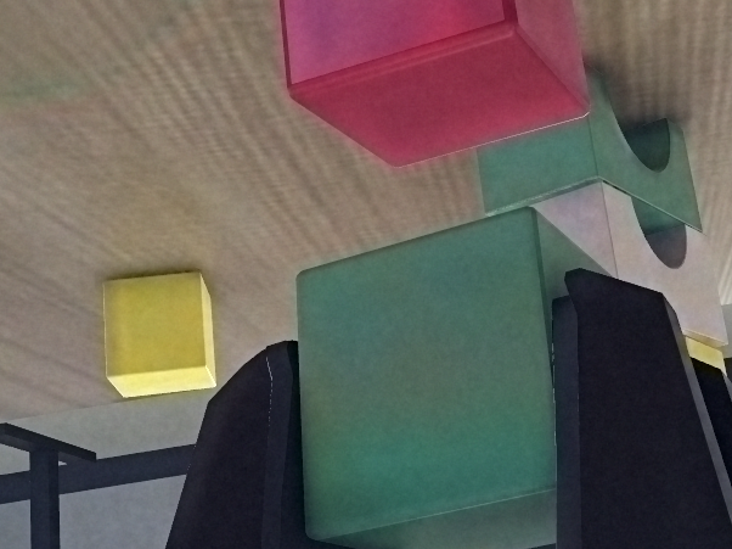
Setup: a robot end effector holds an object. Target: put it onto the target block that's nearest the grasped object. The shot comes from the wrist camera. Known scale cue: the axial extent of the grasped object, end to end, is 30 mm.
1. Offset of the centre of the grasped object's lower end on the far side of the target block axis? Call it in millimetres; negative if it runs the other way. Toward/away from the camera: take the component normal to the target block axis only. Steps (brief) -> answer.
Leading end at (467, 276), target block at (448, 108)
Gap along the axis ≈ 21.7 mm
Pushed straight on, it lands at (445, 109)
Its miss has a component of 0.3 px towards the camera
Scale that way ≈ 3.35 px/mm
Offset = 0.3 / 3.35 = 0.1 mm
So: -0.1
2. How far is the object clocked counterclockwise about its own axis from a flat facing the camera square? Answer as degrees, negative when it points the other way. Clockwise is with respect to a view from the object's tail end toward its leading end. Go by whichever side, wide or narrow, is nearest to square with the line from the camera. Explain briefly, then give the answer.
Across its leading end, its midline runs from (359, 305) to (582, 245)
Square to the camera, that would run from (342, 289) to (590, 263)
So it's rolled about 24° counterclockwise
So: 24
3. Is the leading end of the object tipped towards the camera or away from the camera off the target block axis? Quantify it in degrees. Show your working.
If it were straight, the object would be seen about 73° from end-on
It's seen about 68° from end-on
Its tail end leans 73 - 68 = 5° towards the camera, so its leading end points away from the camera
So: 5 degrees away
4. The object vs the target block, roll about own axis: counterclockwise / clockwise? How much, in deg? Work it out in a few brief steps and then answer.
Across its leading end, its midline runs from (359, 305) to (582, 245)
Matched to the target block, that would run from (356, 304) to (584, 247)
So it's rolled about 3° counterclockwise
So: 3 degrees counterclockwise
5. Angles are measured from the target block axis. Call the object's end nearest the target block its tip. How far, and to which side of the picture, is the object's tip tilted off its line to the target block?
2° to the right
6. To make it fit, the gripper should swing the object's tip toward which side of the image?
Left
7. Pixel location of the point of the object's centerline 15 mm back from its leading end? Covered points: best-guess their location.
(479, 399)
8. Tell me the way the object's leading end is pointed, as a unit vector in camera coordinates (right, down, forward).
[-0.12, -0.91, 0.41]
